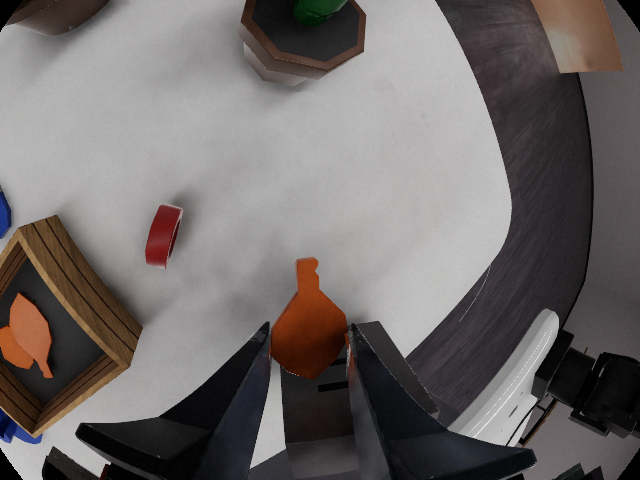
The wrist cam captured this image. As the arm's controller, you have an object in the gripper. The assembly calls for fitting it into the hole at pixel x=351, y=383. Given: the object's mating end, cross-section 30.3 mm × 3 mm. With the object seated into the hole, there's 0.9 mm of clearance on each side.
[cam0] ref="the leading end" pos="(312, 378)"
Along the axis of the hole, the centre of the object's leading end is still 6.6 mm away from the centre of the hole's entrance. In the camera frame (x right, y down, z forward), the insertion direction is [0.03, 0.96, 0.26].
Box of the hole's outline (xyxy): [316, 374, 384, 392]
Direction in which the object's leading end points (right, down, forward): [0.03, 0.96, 0.27]
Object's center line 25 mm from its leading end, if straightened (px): (309, 334)
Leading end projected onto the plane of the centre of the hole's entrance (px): (313, 387)

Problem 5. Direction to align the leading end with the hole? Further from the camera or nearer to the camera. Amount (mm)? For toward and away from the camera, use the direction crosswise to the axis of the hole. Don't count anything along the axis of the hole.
2.2 mm further

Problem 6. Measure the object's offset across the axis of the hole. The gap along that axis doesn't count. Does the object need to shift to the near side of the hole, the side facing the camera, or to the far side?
far

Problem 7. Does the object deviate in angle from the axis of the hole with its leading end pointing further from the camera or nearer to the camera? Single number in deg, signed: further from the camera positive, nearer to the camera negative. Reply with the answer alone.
1

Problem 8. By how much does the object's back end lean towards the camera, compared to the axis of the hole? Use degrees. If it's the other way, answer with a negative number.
1

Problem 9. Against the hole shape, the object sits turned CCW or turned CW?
CCW

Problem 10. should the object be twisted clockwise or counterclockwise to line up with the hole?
clockwise

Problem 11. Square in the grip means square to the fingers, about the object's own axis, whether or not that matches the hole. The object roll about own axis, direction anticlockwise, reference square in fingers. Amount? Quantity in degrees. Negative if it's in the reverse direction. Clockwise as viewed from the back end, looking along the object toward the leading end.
23
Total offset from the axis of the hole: 17.7 mm
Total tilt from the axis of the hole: 1 degree
